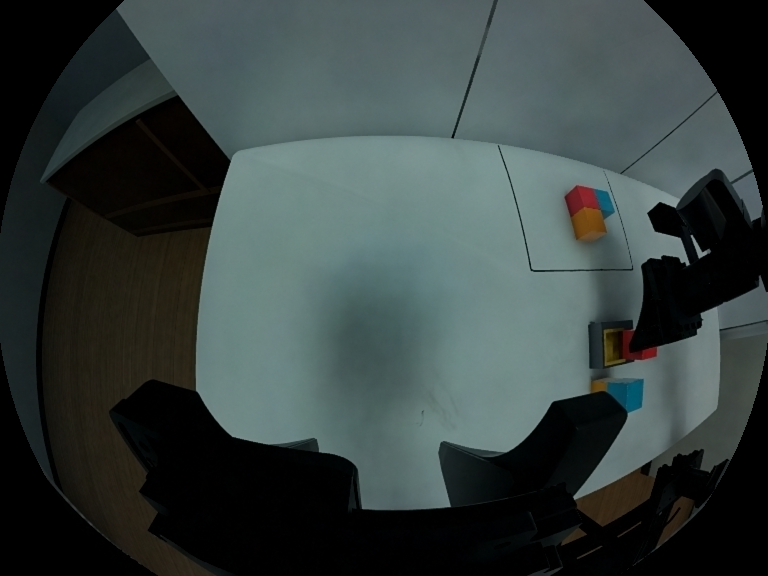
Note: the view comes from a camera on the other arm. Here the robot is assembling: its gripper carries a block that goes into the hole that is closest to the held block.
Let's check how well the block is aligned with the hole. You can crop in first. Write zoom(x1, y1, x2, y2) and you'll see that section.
zoom(590, 300, 690, 400)
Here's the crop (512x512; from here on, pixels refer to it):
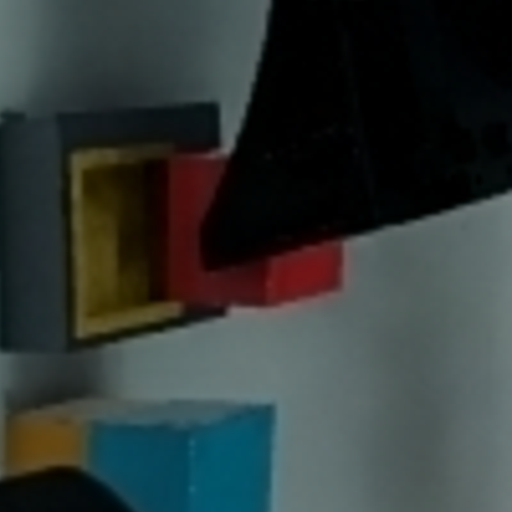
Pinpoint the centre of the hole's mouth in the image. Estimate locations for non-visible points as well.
[129, 236]
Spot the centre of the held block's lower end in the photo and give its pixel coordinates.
[207, 223]
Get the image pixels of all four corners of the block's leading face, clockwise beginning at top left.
[167, 157], [244, 148], [243, 284], [166, 301]
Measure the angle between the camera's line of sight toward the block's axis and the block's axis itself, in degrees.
51.4°
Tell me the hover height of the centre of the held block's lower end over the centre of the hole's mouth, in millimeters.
15.2 mm
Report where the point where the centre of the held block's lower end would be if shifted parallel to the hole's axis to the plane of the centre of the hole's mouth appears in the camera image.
[171, 226]
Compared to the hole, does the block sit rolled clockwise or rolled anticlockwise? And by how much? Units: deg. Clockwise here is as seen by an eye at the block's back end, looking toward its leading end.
0.0°
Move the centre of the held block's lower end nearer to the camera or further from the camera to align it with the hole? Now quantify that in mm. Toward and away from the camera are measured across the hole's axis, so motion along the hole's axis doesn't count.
Hard to tell from this view: probably between 30.0 mm nearer and 19.0 mm nearer. I'd look again from closer, or from another side.
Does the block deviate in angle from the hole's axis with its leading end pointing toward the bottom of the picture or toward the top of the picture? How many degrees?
up, 4.0°
